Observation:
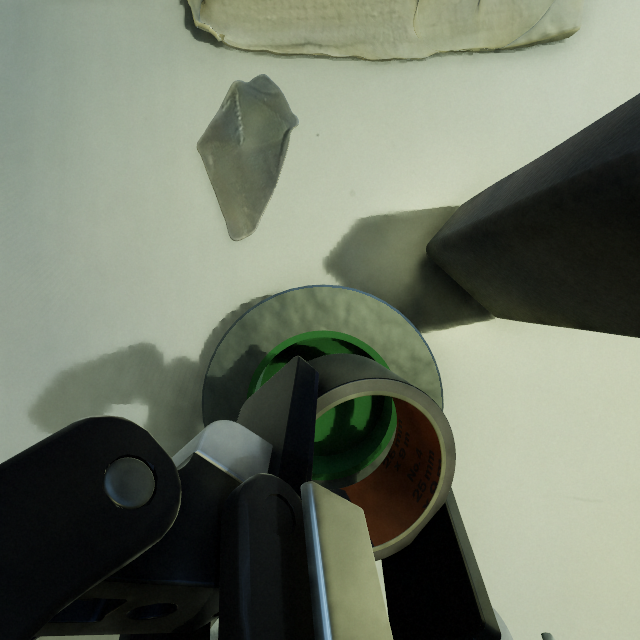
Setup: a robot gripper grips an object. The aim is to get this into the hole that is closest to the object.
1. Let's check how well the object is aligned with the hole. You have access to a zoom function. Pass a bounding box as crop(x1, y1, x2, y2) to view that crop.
crop(210, 200, 540, 530)
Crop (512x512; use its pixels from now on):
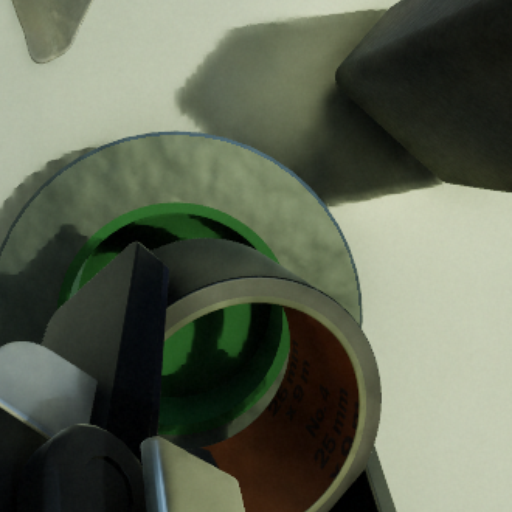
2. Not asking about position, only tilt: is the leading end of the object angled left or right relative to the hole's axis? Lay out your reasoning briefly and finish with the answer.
Leading end at (197, 355)
20 mm back along its center line: (233, 408)
If it were straight, that would be at (204, 401)
The difference has a component of 28.9 px right
At about 6.37 px/mm, that's 28.9 / 6.37 = 4.5 mm
Its tail end leans asin(4.5 / 20) = 13° that way, so its leading end points left
Final answer: Left
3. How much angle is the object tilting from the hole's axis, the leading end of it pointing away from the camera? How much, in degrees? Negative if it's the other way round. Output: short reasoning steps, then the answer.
Leading end at (197, 355)
20 mm back along its center line: (233, 408)
If it were straight, that would be at (204, 401)
The difference has a component of 10.9 px away from the camera
At about 6.18 px/mm, that's 10.9 / 6.18 = 1.8 mm
Its tail end leans asin(1.8 / 20) = 5° that way, so its leading end points toward the camera
Final answer: -5
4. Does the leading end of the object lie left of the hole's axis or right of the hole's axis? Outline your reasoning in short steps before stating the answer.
Leading end at (197, 355), hole at (175, 320)
Gap along the axis ≈ 25.8 mm
Pushed straight in, it lands at (192, 315)
Its miss has a component of 17.5 px right
Scale that way ≈ 4.24 px/mm
Offset = 17.5 / 4.24 = 4.1 mm
Final answer: Right
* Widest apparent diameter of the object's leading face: 244 px
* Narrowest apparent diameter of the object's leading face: 216 px
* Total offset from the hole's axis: 4.2 mm
